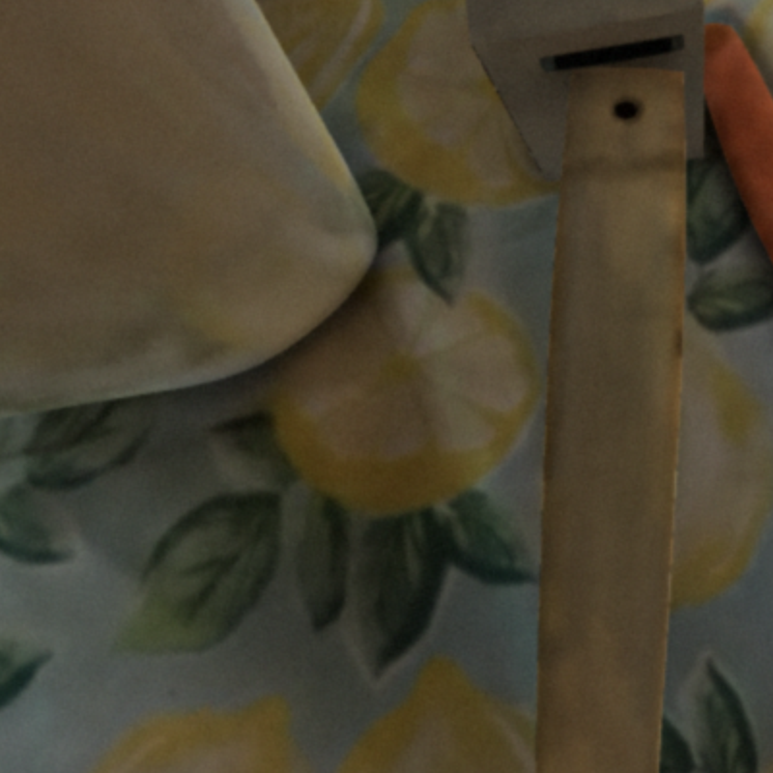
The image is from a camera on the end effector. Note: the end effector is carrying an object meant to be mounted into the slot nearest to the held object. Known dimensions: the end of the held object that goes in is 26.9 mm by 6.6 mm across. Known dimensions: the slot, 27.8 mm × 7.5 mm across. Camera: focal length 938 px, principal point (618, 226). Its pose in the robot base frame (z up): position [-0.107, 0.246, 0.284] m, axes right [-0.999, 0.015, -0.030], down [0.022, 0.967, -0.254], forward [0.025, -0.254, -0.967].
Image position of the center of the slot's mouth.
(612, 54)
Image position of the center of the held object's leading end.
(626, 74)
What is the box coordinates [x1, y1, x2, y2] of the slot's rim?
[551, 38, 672, 69]
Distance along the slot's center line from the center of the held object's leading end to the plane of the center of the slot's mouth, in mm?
2.8 mm
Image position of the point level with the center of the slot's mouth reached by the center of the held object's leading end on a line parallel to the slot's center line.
(624, 63)
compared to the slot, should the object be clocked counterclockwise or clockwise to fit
counterclockwise
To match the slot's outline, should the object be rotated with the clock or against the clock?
against
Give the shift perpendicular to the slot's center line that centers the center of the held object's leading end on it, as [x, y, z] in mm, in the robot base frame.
[2.7, 0.3, 5.4]
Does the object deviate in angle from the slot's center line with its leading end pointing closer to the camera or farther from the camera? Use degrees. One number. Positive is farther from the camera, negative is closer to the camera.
16
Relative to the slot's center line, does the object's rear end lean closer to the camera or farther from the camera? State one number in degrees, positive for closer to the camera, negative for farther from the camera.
16
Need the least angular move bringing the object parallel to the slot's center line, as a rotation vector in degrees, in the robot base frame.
[-16, -2, 9]
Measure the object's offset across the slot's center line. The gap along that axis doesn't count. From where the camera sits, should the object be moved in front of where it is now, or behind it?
in front
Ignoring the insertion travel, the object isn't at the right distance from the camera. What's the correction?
Bring it closer to the camera.
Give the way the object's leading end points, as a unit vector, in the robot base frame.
[-0.04, -0.96, -0.27]
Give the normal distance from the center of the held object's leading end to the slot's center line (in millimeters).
6.1 mm
